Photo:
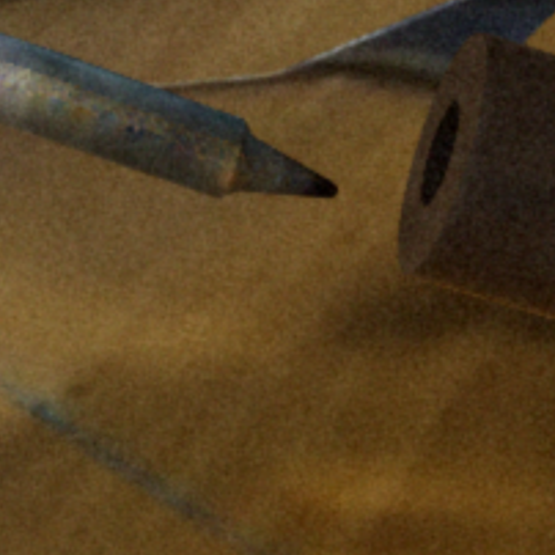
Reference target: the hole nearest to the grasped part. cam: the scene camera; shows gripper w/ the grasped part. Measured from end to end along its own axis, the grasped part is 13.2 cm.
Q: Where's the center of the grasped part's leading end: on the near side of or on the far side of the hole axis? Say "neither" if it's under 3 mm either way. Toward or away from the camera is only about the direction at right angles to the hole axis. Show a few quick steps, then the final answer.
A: Leading end at [338, 192], hole at [440, 153]
Gap along the axis ≈ 8.6 mm
Pushed straight in, it lands at [438, 221]
Its miss has a component of 18.1 px to the near side
Scale that way ≈ 2.61 px/mm
Offset = 18.1 / 2.61 = 6.9 mm
Answer: Near side
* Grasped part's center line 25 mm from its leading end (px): [38, 104]
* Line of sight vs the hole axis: 78°
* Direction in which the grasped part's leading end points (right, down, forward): [0.95, 0.28, 0.11]
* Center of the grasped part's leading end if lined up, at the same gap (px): [344, 125]
